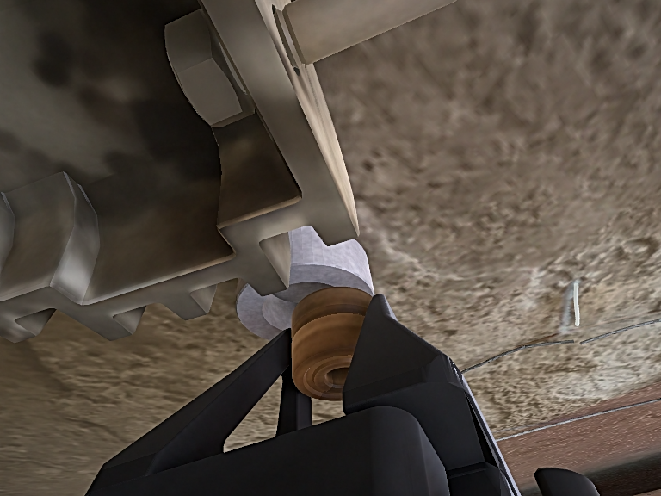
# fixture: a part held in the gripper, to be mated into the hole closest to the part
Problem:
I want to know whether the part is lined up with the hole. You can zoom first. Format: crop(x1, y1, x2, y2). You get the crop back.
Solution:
crop(230, 200, 480, 450)
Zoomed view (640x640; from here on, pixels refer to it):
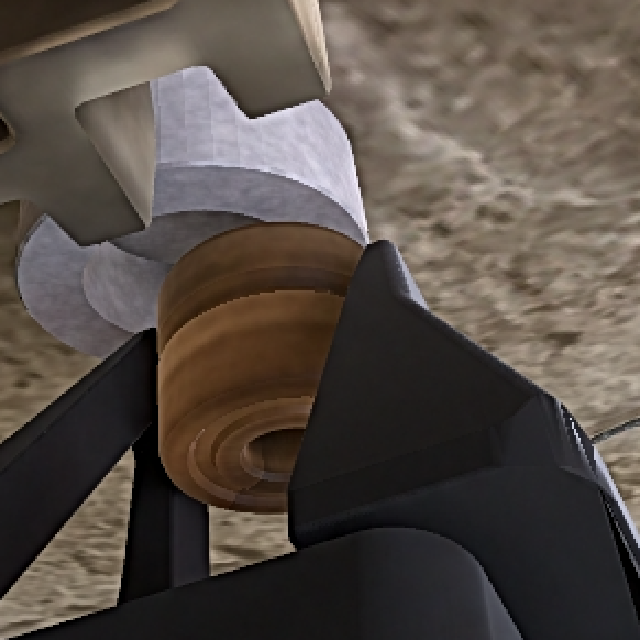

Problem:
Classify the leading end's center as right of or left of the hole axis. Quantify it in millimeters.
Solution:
right, 11.1 mm

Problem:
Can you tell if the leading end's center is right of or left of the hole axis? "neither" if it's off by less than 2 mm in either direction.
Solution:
right

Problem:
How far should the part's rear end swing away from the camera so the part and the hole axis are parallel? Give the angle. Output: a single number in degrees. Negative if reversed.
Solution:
5

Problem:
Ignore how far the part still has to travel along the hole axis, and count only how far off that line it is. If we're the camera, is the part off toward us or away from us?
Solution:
toward us

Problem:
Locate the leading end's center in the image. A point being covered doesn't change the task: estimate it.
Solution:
(271, 293)

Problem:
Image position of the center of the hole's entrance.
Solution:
(196, 280)

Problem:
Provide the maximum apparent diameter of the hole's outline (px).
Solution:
225 px

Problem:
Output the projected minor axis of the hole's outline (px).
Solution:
129 px

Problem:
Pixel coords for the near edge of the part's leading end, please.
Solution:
(267, 217)

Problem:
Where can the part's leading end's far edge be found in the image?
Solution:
(274, 360)

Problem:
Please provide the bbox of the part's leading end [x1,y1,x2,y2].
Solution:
[158, 216, 383, 360]

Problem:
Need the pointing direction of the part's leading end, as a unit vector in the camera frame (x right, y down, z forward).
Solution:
[-0.08, -0.67, 0.74]

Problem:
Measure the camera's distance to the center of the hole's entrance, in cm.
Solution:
16.2 cm

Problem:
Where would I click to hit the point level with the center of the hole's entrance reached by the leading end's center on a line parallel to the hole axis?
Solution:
(266, 253)

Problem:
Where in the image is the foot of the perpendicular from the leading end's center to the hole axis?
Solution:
(198, 320)
